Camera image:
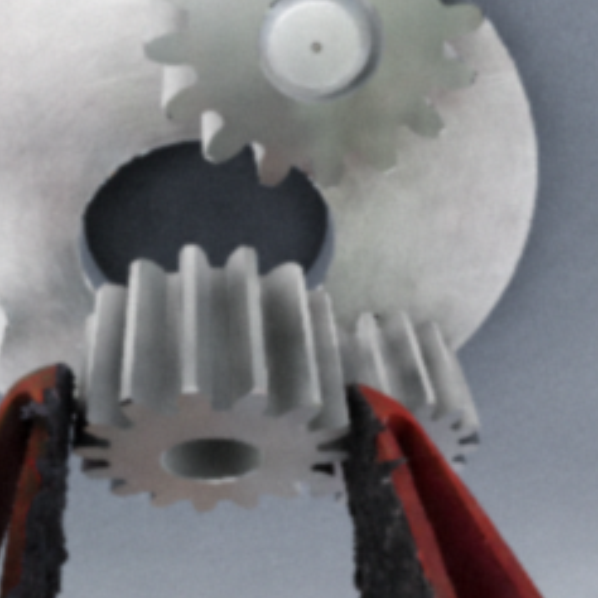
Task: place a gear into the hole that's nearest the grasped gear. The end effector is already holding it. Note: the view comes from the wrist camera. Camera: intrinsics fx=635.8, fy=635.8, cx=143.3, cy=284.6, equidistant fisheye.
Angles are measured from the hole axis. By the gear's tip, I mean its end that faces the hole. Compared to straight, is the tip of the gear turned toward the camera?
Yes
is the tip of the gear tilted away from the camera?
no
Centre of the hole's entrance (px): [207, 254]
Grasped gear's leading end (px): [210, 329]
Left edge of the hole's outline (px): [79, 260]
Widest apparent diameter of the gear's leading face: 245 px
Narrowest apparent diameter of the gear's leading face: 150 px
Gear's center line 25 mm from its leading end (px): [212, 461]
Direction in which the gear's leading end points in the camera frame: [0.05, -0.75, 0.66]
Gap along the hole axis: 21 mm
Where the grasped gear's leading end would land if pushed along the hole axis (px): [207, 254]
